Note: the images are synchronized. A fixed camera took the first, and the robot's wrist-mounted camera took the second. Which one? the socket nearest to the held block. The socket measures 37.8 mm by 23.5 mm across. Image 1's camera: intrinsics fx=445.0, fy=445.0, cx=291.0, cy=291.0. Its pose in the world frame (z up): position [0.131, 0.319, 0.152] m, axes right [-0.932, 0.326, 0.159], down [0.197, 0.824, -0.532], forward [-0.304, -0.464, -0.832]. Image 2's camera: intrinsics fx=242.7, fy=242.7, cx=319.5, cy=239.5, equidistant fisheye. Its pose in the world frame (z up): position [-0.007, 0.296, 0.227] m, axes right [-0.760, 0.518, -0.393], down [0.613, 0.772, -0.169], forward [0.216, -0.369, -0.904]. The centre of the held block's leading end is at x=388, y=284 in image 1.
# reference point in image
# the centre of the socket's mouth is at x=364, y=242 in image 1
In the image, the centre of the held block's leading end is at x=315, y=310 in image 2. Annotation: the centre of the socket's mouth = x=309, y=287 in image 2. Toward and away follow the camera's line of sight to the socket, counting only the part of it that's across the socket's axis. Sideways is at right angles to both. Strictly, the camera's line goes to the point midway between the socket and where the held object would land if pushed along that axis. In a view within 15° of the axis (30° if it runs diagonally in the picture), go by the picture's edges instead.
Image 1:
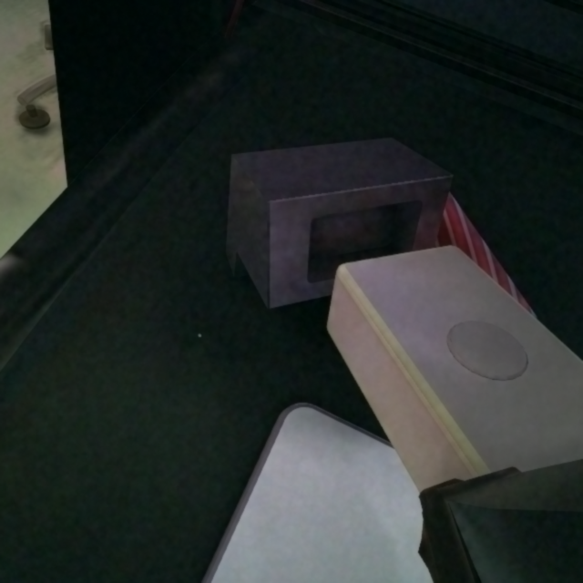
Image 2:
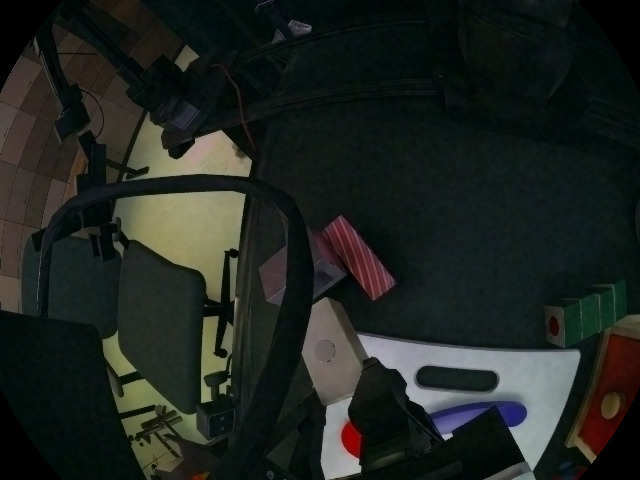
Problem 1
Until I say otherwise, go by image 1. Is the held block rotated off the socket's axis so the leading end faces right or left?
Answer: Right

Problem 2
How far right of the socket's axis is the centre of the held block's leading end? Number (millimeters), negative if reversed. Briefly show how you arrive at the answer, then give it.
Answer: Leading end at x=388, y=284, socket at x=364, y=242
Gap along the axis ≈ 20.3 mm
Pushed straight in, it lands at x=354, y=247
Its miss has a component of 11.0 px left
Scale that way ≈ 3.28 px/mm
Offset = 11.0 / 3.28 = 3.4 mm
Final answer: -3.4

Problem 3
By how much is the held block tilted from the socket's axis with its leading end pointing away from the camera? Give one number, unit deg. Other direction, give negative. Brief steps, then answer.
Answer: If it were straight, the held block would be seen about 49° from end-on
It's seen about 51° from end-on
Its tail end leans 51 - 49 = 2° away from the camera, so its leading end points towards the camera
Final answer: -2

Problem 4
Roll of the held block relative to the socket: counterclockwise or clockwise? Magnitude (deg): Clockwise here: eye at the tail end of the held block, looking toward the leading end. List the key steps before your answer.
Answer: Across its leading end, its midline runs from x=329, y=294 to x=442, y=274
Matched to the socket, that would run from x=329, y=295 to x=443, y=273
So it's rolled about 1° clockwise
Final answer: Clockwise, 1 degree
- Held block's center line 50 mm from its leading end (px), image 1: x=510, y=440
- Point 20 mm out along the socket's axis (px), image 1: x=399, y=277
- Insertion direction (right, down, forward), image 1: [-0.36, -0.57, 0.74]
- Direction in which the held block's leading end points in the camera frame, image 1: [-0.33, -0.63, 0.70]
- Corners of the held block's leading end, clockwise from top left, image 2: x=289, y=318, x=326, y=295, x=340, y=301, x=305, y=322
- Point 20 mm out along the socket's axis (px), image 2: x=317, y=307
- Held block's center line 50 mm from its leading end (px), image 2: x=340, y=369
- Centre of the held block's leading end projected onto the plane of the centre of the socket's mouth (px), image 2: x=307, y=289
